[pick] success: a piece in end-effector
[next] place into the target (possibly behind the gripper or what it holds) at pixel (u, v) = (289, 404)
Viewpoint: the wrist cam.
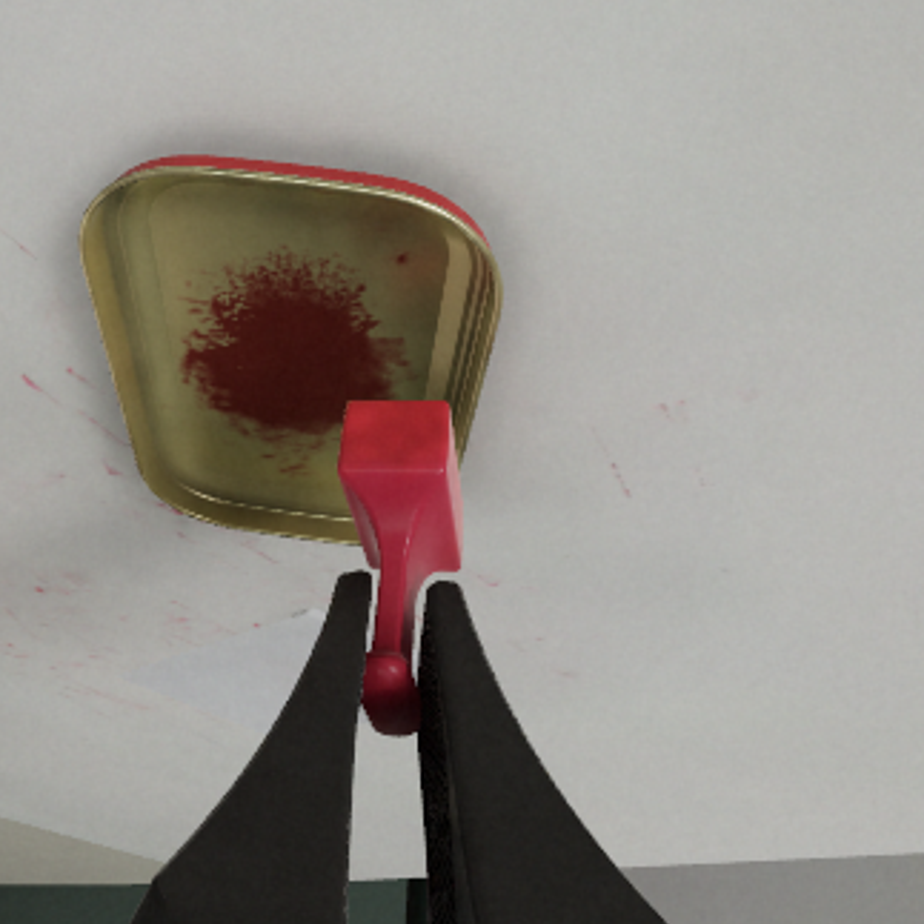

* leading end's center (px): (408, 454)
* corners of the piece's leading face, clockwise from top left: (346, 398), (449, 398), (463, 503), (374, 501)
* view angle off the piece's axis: 58°
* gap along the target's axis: 10.7 mm
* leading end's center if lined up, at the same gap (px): (281, 444)
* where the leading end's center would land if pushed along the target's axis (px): (411, 414)
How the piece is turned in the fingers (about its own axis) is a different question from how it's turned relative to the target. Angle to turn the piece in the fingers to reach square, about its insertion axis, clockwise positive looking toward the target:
+12°
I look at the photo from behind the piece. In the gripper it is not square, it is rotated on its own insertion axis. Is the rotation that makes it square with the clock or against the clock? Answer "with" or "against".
with
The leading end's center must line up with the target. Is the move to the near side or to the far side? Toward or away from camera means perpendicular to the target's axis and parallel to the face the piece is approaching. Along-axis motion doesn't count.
far side
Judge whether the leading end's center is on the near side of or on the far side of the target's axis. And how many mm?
near side, 3.9 mm
